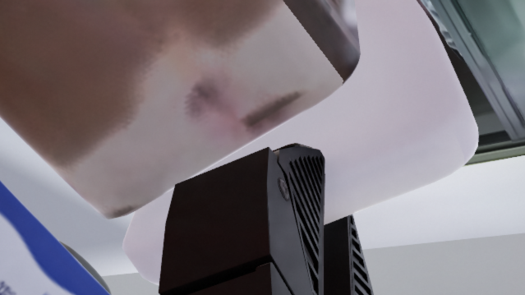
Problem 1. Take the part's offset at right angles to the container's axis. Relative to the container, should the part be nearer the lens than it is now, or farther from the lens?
Farther

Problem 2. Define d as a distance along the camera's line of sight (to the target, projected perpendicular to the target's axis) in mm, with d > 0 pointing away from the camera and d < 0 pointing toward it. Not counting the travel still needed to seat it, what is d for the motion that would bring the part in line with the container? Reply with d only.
7.2

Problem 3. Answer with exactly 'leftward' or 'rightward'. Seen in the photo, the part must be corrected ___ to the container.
leftward

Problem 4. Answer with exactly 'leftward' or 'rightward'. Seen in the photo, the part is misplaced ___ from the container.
rightward

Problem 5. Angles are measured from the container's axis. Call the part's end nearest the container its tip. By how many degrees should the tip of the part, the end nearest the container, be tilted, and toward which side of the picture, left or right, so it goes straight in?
8° to the left

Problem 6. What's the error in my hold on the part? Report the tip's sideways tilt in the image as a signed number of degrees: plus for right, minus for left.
8°

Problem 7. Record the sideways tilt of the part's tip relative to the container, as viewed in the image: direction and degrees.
Right, 8°
